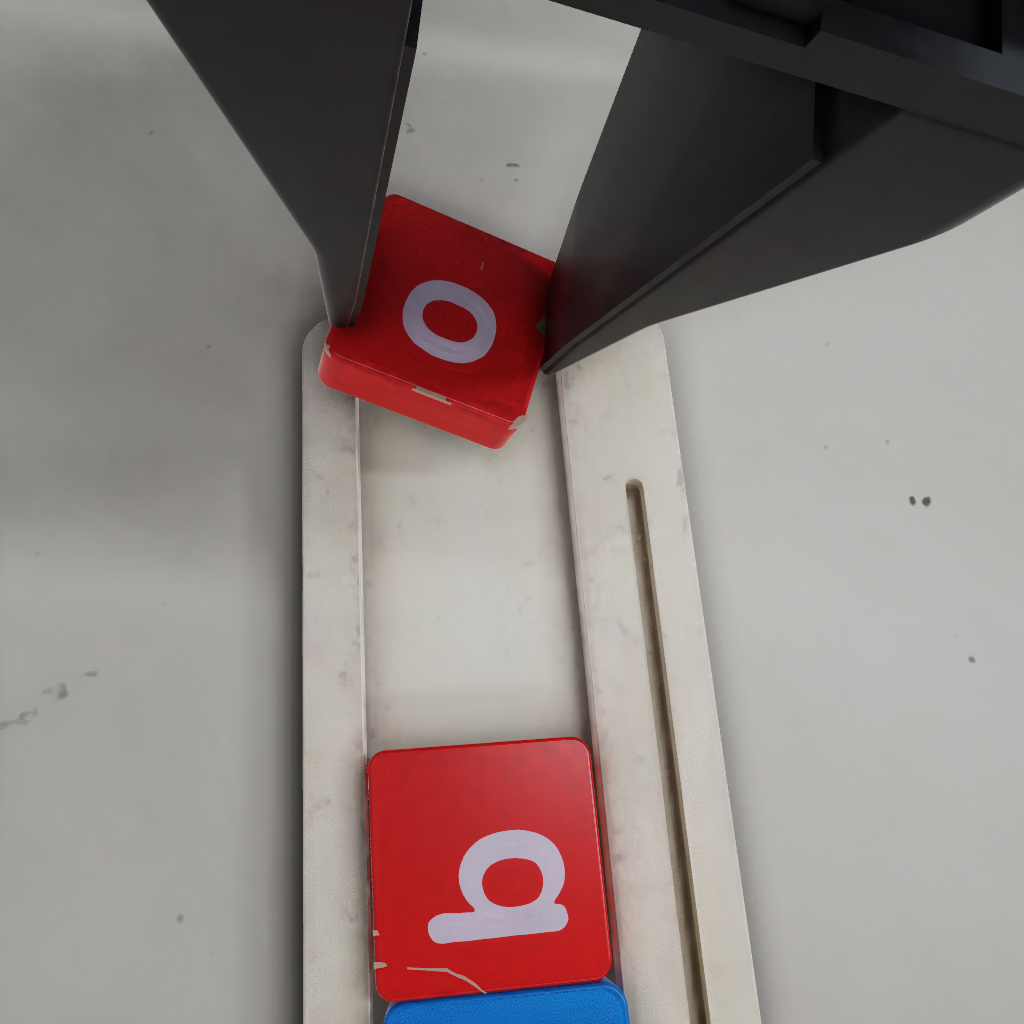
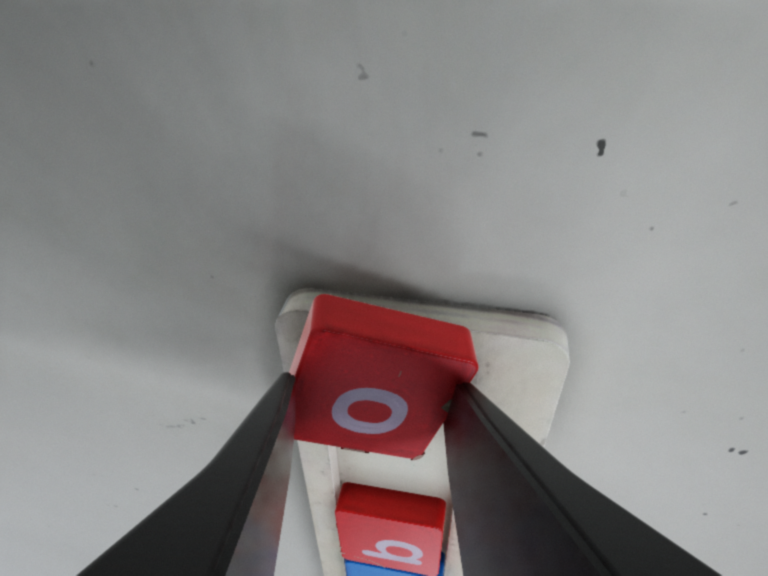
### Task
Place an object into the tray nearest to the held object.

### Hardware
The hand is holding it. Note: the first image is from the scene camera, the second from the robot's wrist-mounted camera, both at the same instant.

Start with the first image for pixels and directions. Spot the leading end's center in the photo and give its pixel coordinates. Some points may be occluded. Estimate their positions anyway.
(439, 337)
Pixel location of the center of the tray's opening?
(469, 533)
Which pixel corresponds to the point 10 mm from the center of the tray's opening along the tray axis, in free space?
(471, 512)
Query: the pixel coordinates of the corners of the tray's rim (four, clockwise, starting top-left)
(354, 340), (557, 335), (600, 751), (363, 768)
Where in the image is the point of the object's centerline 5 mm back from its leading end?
(446, 321)
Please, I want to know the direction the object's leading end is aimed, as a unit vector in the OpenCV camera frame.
[-0.30, 0.34, 0.89]
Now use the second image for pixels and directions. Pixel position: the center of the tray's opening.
(392, 438)
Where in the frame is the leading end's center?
(372, 366)
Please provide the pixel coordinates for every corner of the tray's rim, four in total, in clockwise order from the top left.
(312, 328), (476, 350), (452, 519), (335, 498)
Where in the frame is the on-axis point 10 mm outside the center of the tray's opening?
(384, 474)
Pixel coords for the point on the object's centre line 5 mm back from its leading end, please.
(372, 385)
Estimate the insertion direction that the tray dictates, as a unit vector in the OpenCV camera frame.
[0.19, -0.63, 0.76]
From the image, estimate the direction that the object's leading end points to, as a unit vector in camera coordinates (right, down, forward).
[-0.04, -0.63, 0.78]
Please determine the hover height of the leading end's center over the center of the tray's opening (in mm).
5
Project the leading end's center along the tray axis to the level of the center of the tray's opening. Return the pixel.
(377, 347)
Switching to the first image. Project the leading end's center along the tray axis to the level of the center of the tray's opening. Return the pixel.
(439, 353)
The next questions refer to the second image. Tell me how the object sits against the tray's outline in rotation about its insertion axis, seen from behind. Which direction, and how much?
Clockwise, 20 degrees
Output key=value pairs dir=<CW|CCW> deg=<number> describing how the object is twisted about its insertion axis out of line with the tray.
dir=CW deg=20
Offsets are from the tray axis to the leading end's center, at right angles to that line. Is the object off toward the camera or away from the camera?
toward the camera
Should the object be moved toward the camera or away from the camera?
away from the camera
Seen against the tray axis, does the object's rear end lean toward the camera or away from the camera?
toward
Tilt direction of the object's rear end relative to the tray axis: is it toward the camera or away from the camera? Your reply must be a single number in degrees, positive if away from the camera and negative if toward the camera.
-3
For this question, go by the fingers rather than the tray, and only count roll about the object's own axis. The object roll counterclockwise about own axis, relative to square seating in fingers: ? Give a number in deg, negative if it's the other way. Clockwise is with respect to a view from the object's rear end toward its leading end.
-13
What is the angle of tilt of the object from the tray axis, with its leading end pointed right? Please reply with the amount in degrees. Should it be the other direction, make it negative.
-13
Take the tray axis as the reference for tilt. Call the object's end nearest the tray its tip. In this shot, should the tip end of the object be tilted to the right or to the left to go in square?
It should be tilted to the right.
